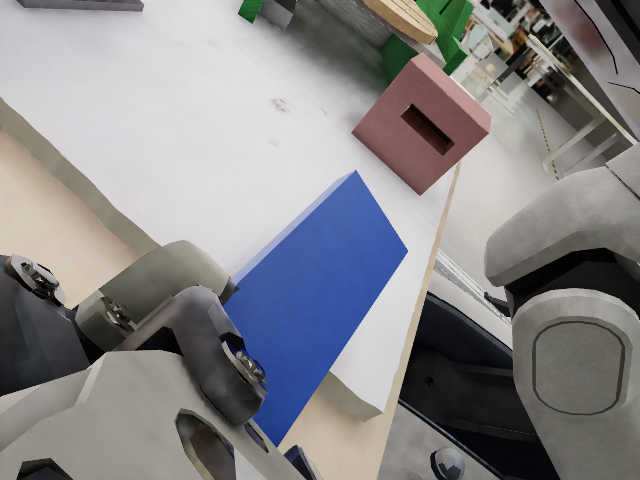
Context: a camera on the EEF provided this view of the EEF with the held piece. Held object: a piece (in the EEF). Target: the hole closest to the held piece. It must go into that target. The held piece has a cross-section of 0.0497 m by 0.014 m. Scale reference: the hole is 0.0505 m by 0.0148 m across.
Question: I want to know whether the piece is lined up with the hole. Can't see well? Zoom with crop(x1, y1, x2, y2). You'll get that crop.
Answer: crop(190, 20, 580, 410)
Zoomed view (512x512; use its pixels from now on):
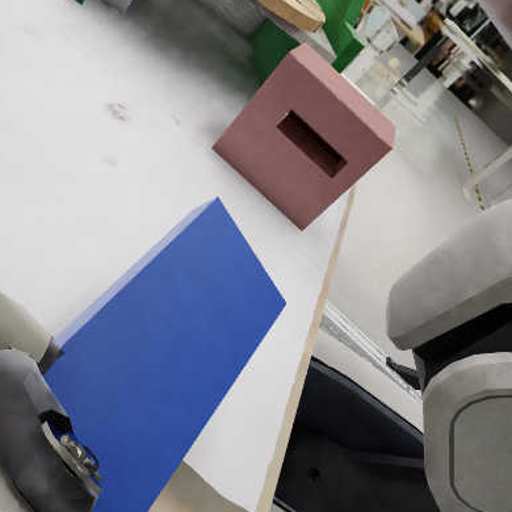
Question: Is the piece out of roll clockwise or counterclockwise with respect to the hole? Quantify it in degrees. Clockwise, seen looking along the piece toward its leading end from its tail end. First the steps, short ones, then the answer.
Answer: Across its leading end, its midline runs from (205, 202) to (273, 307)
Matched to the hole, that would run from (193, 211) to (286, 301)
So it's rolled about 17° clockwise
Answer: Clockwise, 17°
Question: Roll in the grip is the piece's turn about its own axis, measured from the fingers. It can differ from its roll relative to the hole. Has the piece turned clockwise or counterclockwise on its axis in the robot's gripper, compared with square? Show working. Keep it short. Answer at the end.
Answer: Across its leading end, its midline runs from (205, 202) to (273, 307)
Square in the fingers, that would run from (198, 206) to (280, 304)
So it's rolled about 9° clockwise
Answer: Clockwise
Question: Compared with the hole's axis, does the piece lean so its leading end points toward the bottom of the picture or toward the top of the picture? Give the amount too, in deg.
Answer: Up, 9°
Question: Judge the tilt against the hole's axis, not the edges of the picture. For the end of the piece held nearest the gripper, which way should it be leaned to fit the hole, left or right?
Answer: right
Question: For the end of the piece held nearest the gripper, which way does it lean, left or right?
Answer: left
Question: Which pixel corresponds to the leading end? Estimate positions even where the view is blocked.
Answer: (240, 256)
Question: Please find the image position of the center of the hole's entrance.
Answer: (311, 144)
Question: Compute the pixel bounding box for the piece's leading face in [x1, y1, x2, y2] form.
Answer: [192, 196, 287, 310]
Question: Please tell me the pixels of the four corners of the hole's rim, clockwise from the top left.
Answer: (291, 109), (348, 162), (331, 178), (275, 126)
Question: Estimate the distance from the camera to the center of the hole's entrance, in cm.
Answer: 36.2 cm
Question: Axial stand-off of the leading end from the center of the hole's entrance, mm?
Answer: Can't tell exactly at this size: roughly 159 to 196 mm. A closer look would help.
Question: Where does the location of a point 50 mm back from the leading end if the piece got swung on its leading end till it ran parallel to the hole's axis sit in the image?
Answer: (197, 325)
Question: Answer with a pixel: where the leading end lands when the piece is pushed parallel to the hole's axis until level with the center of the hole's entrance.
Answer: (311, 143)
